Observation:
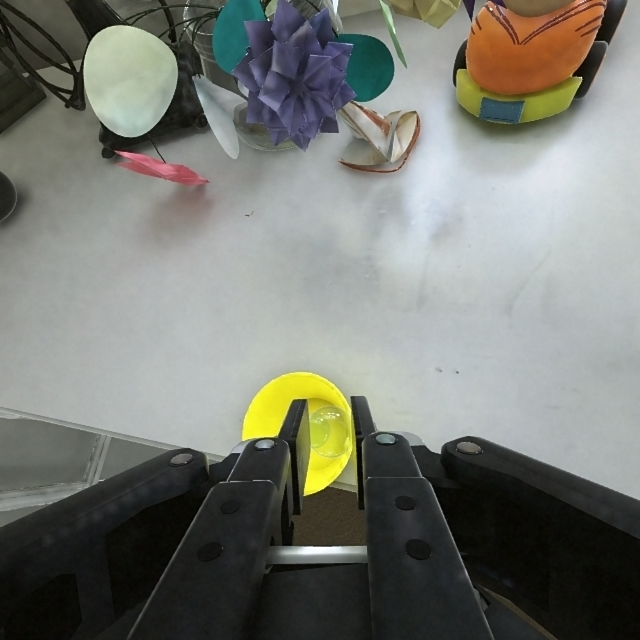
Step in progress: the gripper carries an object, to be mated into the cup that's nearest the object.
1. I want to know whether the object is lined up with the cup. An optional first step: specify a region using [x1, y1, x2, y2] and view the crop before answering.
[190, 210, 540, 560]
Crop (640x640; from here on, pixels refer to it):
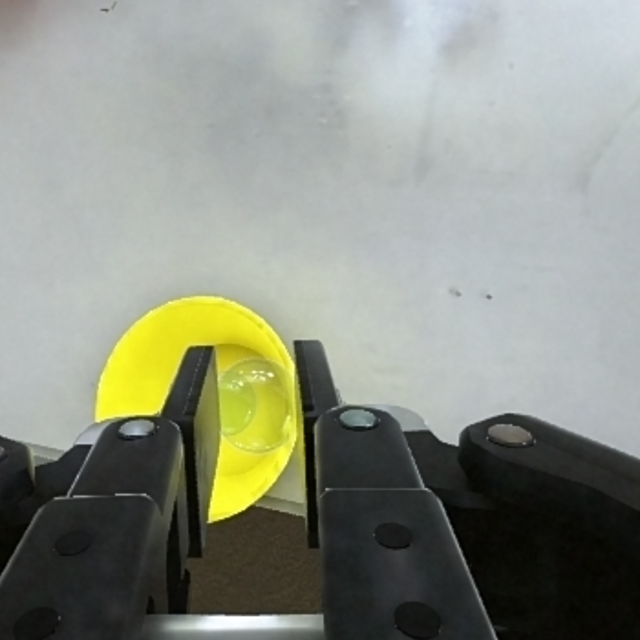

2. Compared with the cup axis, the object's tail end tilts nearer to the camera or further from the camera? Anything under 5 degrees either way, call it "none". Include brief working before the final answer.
Leading end at (257, 403)
10 mm back along its center line: (256, 412)
If it were straight, that would be at (245, 401)
The difference has a component of 11.1 px nearer to the camera
At about 4.89 px/mm, that's 11.1 / 4.89 = 2.3 mm
Its tail end leans asin(2.3 / 10) = 13° that way, so its leading end points further from the camera
Answer: Nearer

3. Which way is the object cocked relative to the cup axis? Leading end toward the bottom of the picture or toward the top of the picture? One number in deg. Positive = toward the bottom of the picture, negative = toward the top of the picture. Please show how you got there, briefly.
Leading end at (257, 403)
10 mm back along its center line: (256, 412)
If it were straight, that would be at (245, 401)
The difference has a component of 9.3 px toward the bottom of the picture
At about 5.31 px/mm, that's 9.3 / 5.31 = 1.8 mm
Its tail end leans asin(1.8 / 10) = 10° that way, so its leading end points toward the top of the picture
Answer: -10

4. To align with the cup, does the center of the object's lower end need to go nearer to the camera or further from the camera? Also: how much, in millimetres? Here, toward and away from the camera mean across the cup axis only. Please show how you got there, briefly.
Leading end at (257, 403), cup at (192, 403)
Gap along the axis ≈ 30.6 mm
Pushed straight in, it lands at (285, 408)
Its miss has a component of 92.6 px nearer to the camera
Scale that way ≈ 3.62 px/mm
Offset = 92.6 / 3.62 = 25.6 mm
Answer: Further, 25.6 mm

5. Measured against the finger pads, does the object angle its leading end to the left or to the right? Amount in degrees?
0 degrees

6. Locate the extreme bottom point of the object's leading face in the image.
(252, 450)

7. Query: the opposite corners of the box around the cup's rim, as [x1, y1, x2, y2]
[101, 303, 290, 514]

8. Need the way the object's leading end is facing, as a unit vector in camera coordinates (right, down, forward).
[0.06, 0.16, 0.99]

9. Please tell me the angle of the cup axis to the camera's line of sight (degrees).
20 degrees

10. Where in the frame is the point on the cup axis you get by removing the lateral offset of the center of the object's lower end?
(147, 397)
